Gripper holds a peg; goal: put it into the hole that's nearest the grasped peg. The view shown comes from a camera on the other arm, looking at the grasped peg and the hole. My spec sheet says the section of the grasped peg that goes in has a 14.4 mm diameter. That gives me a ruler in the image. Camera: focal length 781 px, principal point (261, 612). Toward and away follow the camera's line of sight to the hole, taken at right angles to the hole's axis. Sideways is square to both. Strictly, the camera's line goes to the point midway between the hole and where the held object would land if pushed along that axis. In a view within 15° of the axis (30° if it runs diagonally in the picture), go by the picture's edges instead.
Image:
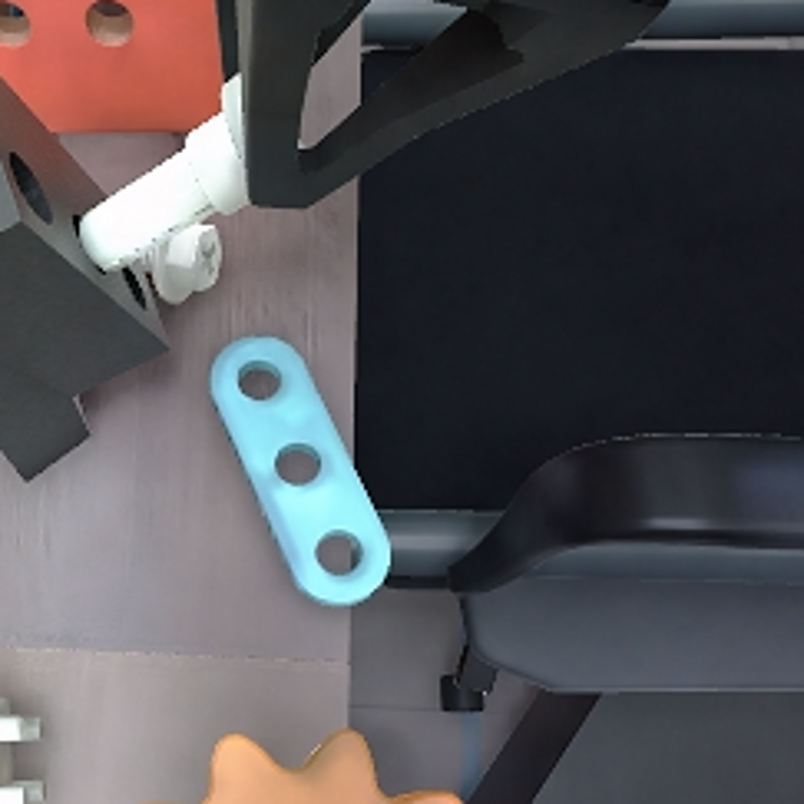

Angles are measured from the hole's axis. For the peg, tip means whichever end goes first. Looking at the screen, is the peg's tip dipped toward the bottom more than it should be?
Yes
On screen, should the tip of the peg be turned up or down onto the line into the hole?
up
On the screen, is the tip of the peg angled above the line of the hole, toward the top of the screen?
No
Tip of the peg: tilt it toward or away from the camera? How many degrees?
Toward, 13°
